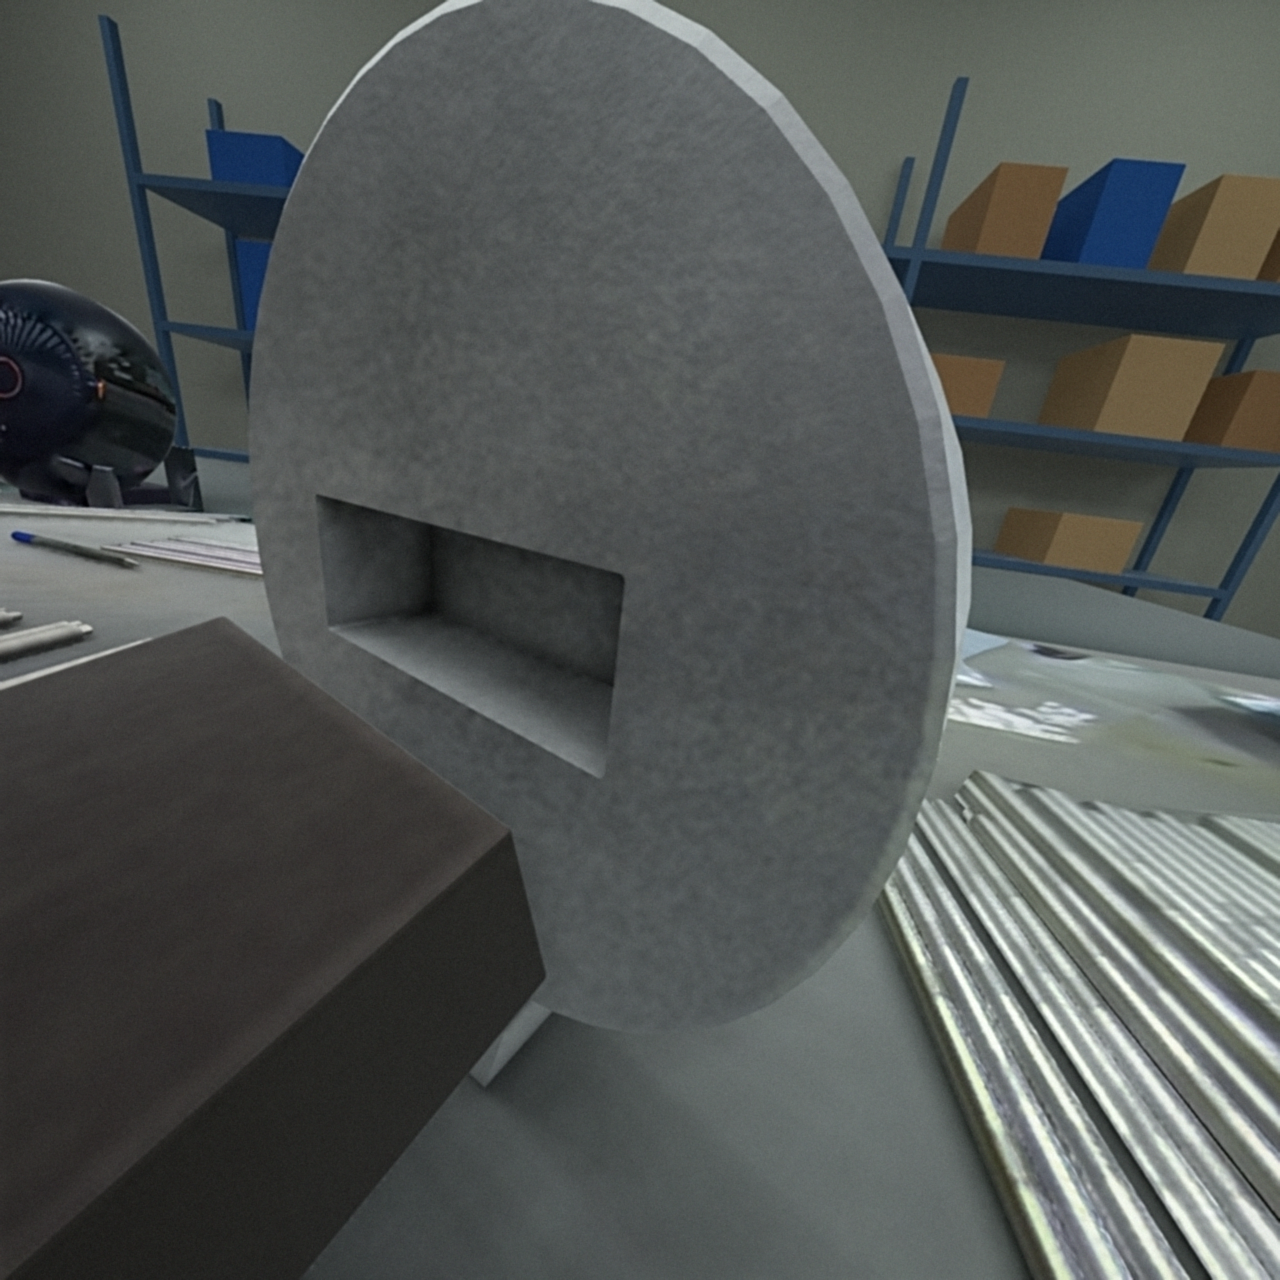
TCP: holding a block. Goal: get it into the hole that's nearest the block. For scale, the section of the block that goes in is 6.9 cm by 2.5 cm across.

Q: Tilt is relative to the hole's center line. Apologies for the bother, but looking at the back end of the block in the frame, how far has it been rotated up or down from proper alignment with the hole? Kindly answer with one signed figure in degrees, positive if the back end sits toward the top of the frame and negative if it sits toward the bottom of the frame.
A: -12°
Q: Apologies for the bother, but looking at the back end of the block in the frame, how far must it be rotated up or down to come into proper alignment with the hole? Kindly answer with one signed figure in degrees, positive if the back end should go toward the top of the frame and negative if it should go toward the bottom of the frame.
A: +12°
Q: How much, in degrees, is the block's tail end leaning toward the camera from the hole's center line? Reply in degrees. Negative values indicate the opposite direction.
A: -8
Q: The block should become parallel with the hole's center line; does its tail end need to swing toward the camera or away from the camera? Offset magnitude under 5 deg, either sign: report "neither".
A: Toward
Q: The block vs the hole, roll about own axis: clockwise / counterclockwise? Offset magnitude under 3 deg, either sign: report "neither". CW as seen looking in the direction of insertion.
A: neither
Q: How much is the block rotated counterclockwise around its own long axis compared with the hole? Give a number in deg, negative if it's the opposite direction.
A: -1
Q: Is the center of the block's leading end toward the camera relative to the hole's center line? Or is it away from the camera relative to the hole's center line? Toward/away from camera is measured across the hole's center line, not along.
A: Away
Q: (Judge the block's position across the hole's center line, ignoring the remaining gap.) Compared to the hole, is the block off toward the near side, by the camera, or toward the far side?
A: Toward the far side, 4 mm.
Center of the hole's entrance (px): (432, 610)
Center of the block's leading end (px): (358, 762)
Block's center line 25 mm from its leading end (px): (110, 912)
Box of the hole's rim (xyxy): [314, 493, 625, 781]
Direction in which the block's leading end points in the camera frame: [0.60, -0.43, 0.68]
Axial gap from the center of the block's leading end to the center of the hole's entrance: 14 mm
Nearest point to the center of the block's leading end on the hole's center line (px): (330, 627)
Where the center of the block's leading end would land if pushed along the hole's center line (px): (451, 726)
